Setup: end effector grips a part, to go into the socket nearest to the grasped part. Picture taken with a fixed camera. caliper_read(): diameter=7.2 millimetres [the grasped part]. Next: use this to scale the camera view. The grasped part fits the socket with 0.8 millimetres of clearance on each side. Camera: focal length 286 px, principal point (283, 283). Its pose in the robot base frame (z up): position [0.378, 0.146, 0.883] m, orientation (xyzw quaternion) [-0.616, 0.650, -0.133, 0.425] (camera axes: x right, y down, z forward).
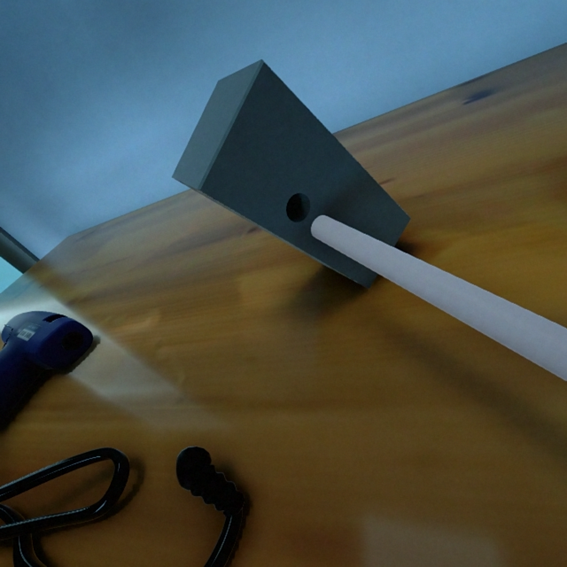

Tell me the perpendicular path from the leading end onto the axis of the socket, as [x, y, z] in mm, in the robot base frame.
[-0.9, 1.0, 6.3]
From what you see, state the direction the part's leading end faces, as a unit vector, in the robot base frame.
[0.76, 0.64, 0.12]
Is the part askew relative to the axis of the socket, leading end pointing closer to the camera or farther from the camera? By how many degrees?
closer, 5°
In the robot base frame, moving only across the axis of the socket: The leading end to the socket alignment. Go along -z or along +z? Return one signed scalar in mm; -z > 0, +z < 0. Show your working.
Move down in the image ≈ -3.1 mm, along [-0.50, 0.57, -0.66]
Move farther from the camera ≈ -5.7 mm, along [0.43, -0.50, -0.75]
z: -3.1 × -0.66 + -5.7 × -0.75 = 6.3 mm
So: -6.3
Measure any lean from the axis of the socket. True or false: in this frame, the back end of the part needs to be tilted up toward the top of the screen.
True
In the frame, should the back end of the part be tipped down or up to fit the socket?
up
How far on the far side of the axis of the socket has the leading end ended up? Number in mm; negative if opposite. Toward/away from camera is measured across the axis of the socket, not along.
+5.7
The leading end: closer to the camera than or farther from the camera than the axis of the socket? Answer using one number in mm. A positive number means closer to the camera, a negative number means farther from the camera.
-5.7
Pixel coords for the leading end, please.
(319, 226)
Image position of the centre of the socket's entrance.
(298, 207)
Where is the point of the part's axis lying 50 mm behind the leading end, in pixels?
(489, 314)
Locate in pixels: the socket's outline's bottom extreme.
(293, 221)
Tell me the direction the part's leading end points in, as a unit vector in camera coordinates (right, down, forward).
[-0.54, -0.47, 0.70]
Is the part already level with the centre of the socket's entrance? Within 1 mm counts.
no
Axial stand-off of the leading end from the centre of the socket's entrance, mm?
5.7 mm
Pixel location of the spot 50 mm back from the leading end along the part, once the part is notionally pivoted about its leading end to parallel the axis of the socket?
(495, 292)
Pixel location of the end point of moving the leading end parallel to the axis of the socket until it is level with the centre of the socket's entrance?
(308, 222)
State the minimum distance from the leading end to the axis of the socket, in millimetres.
6.5 mm
